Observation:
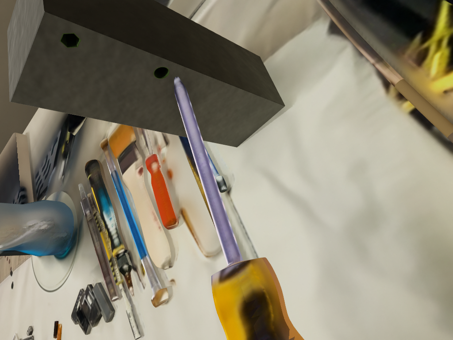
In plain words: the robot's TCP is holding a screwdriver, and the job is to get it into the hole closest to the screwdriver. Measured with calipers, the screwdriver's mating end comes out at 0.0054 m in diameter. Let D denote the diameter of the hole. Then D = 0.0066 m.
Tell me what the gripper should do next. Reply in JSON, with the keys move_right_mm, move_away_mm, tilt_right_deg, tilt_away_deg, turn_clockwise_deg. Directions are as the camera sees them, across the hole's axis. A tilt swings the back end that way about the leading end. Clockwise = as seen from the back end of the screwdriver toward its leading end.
{"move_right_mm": -5.5, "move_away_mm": 4.3, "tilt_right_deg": 1, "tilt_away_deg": -3, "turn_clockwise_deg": 0}

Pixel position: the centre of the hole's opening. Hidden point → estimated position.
(161, 72)

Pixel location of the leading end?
(176, 78)

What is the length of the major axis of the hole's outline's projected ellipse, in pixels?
15

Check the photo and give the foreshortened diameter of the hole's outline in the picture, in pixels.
11

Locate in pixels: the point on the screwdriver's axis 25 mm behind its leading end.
(191, 126)

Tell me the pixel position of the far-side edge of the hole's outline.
(163, 77)

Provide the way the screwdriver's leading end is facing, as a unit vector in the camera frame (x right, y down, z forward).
[-0.30, -0.87, 0.38]

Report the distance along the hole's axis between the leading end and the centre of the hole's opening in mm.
9.7 mm

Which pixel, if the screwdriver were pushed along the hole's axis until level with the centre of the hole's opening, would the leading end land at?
(171, 62)

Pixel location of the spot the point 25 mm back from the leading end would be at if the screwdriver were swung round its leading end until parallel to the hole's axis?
(192, 124)
